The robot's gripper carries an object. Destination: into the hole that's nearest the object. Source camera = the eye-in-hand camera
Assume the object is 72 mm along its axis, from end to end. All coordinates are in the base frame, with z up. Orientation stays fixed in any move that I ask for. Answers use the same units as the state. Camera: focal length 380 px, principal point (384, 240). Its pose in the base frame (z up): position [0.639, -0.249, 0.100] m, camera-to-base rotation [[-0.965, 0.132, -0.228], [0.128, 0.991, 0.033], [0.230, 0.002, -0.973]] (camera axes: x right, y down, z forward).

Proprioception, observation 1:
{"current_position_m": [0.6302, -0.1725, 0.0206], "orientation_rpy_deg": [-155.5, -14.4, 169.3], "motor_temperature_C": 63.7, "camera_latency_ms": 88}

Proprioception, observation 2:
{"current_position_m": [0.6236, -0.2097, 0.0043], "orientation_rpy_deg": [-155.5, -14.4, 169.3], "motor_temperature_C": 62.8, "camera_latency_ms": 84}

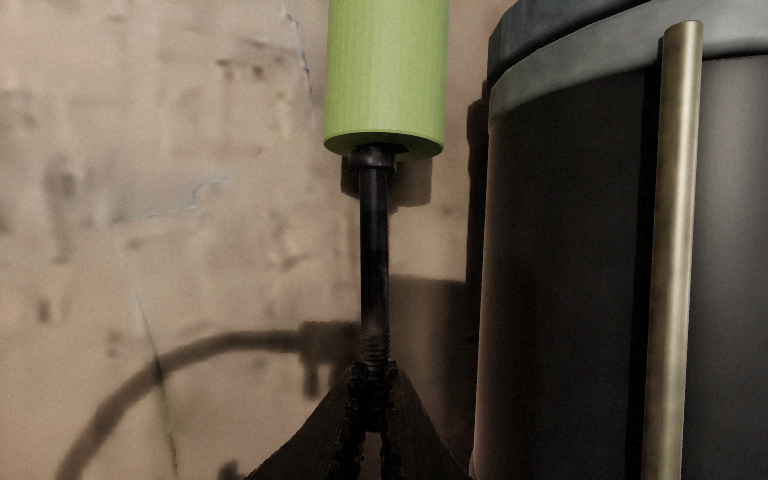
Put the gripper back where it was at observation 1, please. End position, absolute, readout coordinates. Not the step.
[0.6302, -0.1725, 0.0206]
